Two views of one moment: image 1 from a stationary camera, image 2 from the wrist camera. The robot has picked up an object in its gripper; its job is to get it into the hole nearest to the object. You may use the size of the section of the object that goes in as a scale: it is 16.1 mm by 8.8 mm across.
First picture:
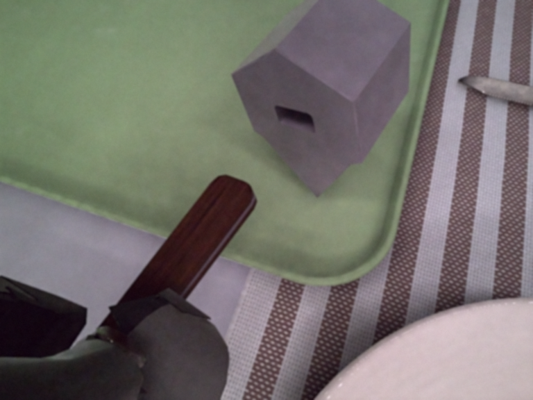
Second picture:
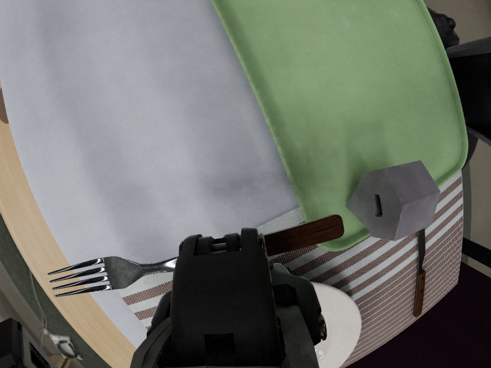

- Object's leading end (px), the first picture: [241, 184]
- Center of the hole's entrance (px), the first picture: [294, 119]
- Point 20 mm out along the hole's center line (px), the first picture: [265, 155]
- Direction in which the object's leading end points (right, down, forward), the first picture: [0.54, -0.76, 0.37]
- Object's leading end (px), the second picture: [341, 224]
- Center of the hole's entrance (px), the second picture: [377, 205]
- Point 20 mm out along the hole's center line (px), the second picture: [356, 211]
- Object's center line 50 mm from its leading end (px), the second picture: [271, 243]
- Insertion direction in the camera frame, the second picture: [0.98, -0.19, 0.10]
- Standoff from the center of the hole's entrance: 37.8 mm
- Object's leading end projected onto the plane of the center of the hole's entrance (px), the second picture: [383, 211]
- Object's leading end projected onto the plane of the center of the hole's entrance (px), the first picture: [300, 108]

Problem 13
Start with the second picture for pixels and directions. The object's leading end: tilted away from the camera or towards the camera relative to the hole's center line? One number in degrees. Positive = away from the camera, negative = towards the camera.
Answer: 0

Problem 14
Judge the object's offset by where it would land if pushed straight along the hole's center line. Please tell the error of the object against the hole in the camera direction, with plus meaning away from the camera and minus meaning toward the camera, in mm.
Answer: -5.8 mm

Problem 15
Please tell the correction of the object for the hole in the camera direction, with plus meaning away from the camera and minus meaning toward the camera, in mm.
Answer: +5.8 mm

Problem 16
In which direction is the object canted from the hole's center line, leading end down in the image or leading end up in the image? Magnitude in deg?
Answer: Up, 1 degree

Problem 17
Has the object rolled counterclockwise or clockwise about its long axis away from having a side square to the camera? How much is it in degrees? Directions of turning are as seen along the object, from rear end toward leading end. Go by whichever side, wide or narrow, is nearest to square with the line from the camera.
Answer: Clockwise, 12 degrees
